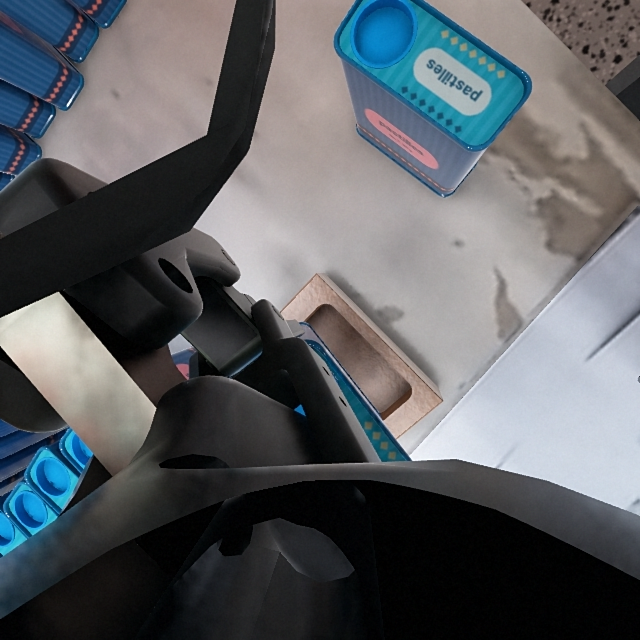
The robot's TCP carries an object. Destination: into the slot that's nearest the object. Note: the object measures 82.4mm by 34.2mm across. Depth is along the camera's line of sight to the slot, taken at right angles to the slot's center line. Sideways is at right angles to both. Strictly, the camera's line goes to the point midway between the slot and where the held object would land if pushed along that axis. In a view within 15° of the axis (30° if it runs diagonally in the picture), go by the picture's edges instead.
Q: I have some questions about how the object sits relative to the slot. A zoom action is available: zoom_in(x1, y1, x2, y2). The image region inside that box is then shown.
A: zoom_in(210, 230, 460, 480)
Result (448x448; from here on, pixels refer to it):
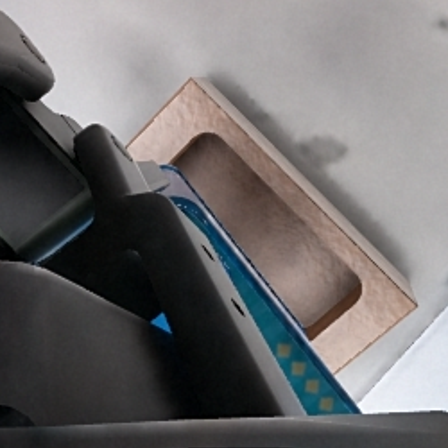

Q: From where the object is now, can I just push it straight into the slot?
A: Not yet. Swing the object's tail end 12° left and 12° to the far side, pivoting on its leading end. Twist it 7° counterclockwise, as seen from its tail end. Move the object 8.5 mm right and 13.2 mm to the near side. Then slide it straight in.

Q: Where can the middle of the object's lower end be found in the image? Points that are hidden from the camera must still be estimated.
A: [202, 280]

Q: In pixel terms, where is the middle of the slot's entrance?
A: [252, 239]

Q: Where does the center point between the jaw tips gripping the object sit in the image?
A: [246, 342]

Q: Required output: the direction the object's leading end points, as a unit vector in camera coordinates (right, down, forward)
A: [-0.07, -0.06, 1.00]

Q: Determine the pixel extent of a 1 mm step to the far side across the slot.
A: 2.5

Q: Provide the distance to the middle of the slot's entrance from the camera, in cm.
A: 23.7 cm

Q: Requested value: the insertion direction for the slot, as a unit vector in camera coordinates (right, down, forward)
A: [0.21, -0.13, 0.97]

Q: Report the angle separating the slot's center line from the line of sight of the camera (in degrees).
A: 17

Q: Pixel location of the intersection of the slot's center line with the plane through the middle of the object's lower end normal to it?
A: [242, 260]

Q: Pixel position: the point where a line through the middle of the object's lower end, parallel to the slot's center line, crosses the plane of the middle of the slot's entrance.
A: [216, 257]
